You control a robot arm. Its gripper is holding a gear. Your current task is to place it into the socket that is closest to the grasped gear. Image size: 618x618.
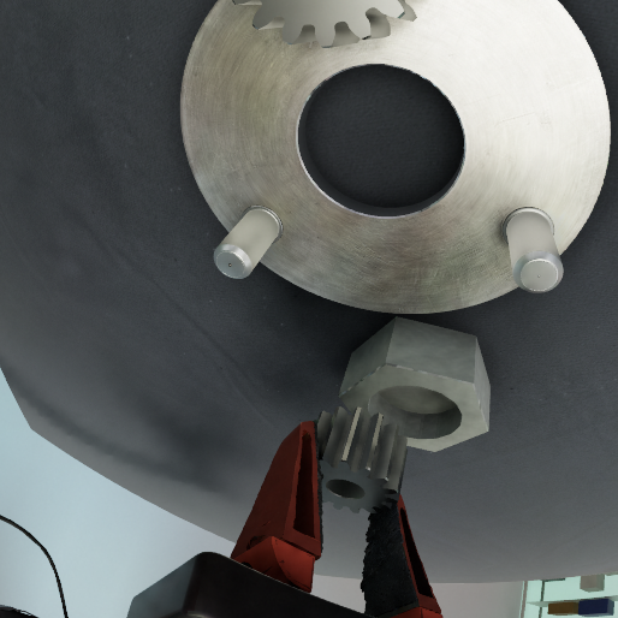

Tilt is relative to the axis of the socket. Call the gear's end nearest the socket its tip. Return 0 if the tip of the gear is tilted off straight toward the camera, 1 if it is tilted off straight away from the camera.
1

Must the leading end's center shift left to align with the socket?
no

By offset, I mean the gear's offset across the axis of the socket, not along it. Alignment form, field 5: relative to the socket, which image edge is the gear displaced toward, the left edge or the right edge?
Left edge

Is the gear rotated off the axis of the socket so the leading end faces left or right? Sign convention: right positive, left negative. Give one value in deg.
-0.2

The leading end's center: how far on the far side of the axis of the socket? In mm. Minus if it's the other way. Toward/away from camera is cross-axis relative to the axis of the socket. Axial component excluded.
-0.9

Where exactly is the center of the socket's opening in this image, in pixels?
(414, 415)

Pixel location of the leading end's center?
(359, 438)

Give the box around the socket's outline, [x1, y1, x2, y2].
[367, 385, 461, 439]

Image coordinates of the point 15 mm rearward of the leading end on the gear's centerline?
(351, 467)

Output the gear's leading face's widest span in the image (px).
99

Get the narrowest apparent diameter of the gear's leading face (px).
56

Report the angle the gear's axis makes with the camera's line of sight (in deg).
55.5

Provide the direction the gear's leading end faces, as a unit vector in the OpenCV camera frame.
[0.23, -0.70, 0.67]

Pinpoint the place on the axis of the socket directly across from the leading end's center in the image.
(407, 450)

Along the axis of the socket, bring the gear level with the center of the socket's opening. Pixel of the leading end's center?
(368, 403)

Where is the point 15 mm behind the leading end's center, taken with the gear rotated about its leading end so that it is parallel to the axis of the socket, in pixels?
(350, 469)
